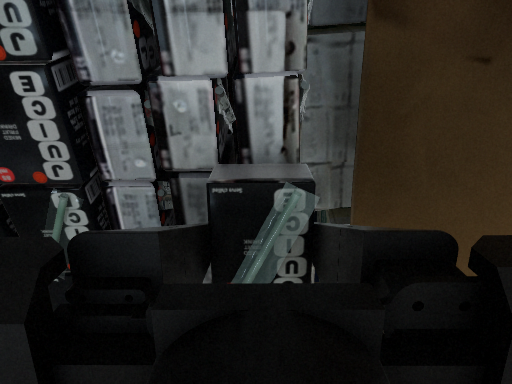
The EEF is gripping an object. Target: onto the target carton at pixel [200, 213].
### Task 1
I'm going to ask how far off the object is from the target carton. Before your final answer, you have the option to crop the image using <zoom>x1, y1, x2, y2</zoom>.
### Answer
<zoom>120, 50, 430, 360</zoom>
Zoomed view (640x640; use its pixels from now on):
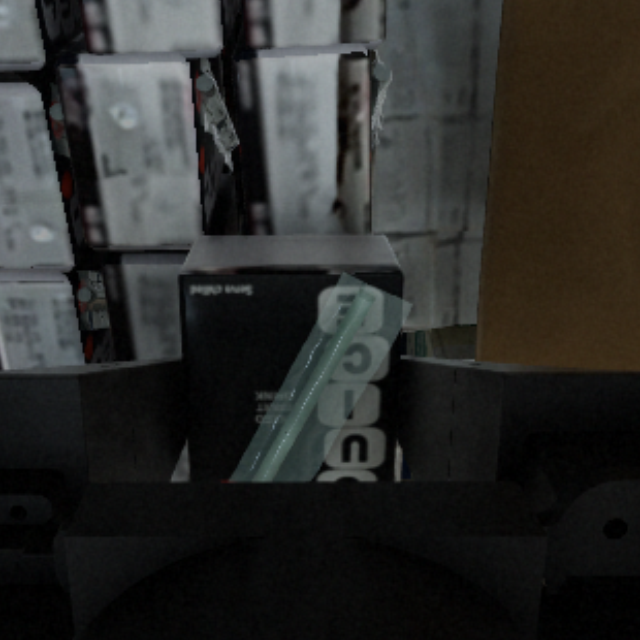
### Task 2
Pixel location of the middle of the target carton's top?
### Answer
(166, 337)
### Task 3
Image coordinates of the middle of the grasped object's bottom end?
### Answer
(291, 345)
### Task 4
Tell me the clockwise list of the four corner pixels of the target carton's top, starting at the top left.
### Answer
(96, 257), (217, 257), (227, 406), (121, 406)
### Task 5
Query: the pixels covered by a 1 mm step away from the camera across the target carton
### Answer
2.9
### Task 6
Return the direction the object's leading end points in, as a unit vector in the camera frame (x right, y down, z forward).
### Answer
[0.02, -0.33, 0.94]
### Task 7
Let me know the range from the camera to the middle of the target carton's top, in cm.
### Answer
20.4 cm
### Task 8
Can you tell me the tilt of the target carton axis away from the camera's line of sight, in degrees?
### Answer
36.4
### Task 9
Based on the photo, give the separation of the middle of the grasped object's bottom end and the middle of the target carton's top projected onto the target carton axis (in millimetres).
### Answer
10
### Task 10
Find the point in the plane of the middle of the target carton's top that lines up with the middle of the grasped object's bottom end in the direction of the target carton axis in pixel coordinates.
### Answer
(292, 324)
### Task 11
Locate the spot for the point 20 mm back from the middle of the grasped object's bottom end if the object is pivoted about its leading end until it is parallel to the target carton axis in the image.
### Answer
(291, 394)
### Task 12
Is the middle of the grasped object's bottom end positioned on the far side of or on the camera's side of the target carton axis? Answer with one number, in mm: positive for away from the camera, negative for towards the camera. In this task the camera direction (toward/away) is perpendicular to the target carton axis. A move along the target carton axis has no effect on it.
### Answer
-10
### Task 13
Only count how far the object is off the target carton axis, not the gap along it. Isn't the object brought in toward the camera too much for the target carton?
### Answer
Yes
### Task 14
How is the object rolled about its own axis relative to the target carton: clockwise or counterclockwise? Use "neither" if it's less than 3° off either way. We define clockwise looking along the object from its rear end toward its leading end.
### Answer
neither
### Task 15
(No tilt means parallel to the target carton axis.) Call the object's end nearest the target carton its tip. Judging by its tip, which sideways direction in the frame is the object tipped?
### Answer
Right
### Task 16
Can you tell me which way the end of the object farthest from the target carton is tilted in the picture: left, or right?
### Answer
Left
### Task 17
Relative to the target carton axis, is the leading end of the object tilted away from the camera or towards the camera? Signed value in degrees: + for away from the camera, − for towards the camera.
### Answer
+12.2
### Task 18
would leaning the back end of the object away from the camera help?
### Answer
yes
